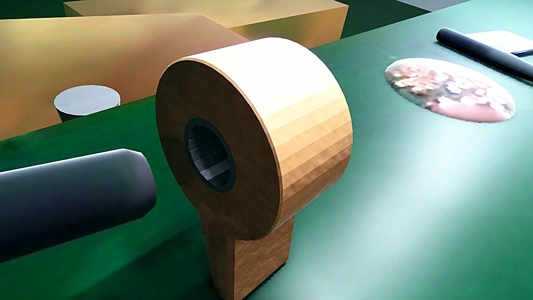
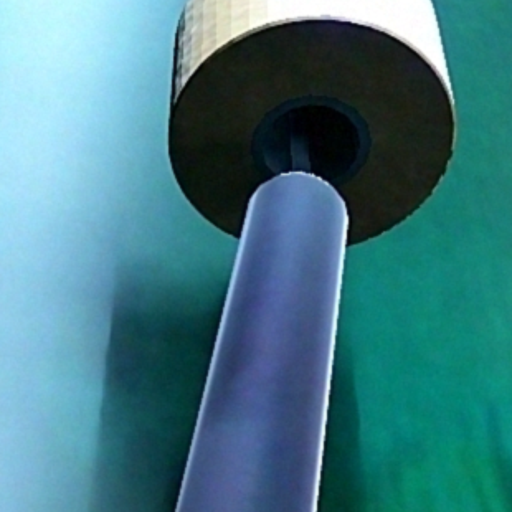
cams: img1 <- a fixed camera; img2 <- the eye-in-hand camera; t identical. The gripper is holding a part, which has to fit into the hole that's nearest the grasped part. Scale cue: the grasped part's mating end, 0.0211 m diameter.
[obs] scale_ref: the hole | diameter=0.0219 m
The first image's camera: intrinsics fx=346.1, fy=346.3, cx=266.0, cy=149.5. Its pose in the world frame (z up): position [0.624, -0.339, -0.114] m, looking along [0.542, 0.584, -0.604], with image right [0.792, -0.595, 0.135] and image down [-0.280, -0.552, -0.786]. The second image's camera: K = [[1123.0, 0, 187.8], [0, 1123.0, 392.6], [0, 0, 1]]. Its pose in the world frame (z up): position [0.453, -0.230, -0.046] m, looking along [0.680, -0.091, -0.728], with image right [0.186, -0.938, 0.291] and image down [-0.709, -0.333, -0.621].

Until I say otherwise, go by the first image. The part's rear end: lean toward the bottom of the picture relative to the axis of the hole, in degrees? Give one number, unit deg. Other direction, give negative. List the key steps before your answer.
Leading end at (144, 180)
20 mm back along its center line: (71, 199)
If it were straight, that would be at (76, 212)
The difference has a component of 14.0 px toward the top of the picture
At about 3.77 px/mm, that's 14.0 / 3.77 = 3.7 mm
Its rear end leans asin(3.7 / 20) = 11° that way, so its leading end points toward the bottom of the picture
Answer: -11
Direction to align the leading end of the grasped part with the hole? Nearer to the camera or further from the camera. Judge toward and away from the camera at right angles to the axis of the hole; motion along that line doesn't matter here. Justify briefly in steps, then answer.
The first image: leading end at (144, 180), hole at (208, 156)
The second image: leading end at (298, 208), hole at (310, 146)
Let g be the gap along the axis, d the offset away from the first image's camera, and s the offset downward in the first image
s ≈ -1.7 mm
In the first image it looks 20.2 mm out along the axis: 0.86 g + 0.5 d = 20.2
In the second image it looks -3.5 mm across the axis (right is positive): -0.93 d + 0.37 s = -3.5
Solving: g = 21.7 mm, d = 3.1 mm
Answer: Nearer
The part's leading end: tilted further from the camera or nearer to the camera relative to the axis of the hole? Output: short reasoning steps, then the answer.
If it were straight, the part would be seen about 70° from end-on
It's seen about 74° from end-on
Its rear end leans 74 - 70 = 4° further from the camera, so its leading end points nearer to the camera
Answer: Nearer
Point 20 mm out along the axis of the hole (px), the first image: (155, 181)
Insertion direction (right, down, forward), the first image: [0.68, -0.37, 0.63]
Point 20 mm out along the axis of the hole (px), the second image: (314, 203)
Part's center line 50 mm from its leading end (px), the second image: (273, 352)
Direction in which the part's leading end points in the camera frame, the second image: [0.16, -0.65, 0.75]
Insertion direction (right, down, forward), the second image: [0.03, -0.75, 0.66]
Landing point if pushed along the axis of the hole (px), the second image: (295, 146)
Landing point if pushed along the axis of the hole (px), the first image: (202, 153)
